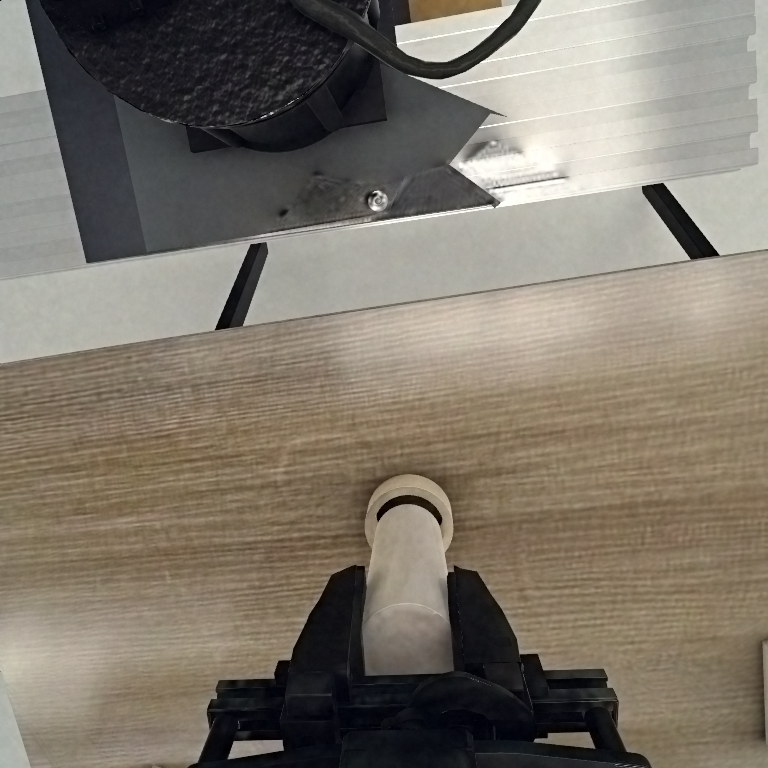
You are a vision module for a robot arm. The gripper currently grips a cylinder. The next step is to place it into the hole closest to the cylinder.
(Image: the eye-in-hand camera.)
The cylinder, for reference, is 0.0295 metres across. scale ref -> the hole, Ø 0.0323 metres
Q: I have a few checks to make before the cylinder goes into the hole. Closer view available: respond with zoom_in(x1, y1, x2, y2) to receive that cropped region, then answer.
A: zoom_in(230, 440, 540, 750)
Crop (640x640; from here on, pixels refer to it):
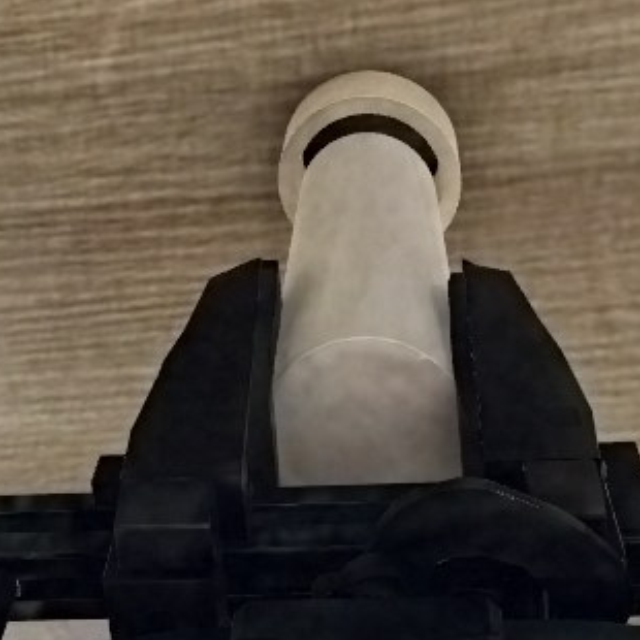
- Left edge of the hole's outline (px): (296, 178)
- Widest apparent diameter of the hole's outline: 145 px
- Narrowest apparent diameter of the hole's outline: 134 px
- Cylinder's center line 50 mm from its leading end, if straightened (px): (362, 332)
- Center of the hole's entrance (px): (369, 182)
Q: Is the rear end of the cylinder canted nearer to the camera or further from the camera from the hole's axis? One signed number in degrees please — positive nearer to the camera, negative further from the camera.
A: 7
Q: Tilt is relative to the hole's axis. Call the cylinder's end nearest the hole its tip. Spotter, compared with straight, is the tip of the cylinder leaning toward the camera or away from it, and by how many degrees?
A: Away from the camera, 7°
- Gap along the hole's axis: 7.9 mm
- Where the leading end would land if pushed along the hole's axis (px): (368, 181)
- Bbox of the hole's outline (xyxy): [298, 115, 440, 249]
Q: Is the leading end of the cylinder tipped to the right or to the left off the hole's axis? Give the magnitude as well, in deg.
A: Left, 1°
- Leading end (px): (367, 198)
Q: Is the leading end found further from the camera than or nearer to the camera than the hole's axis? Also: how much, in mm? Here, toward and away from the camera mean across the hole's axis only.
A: Nearer, 0.2 mm
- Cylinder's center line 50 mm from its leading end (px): (367, 302)
